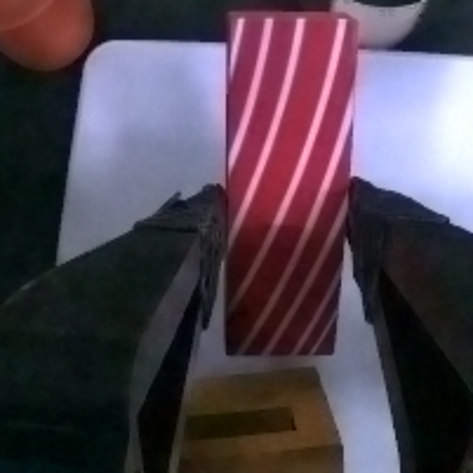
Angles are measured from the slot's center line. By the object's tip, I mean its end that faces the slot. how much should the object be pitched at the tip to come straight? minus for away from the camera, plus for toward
+13°
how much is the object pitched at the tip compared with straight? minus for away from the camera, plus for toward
-13°
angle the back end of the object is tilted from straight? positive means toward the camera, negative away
+13°
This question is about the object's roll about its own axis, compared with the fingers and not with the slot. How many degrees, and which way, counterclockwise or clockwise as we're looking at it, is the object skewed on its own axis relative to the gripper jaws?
5 degrees counterclockwise
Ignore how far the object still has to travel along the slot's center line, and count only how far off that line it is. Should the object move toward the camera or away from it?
toward
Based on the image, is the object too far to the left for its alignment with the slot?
No
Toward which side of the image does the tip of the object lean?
Left
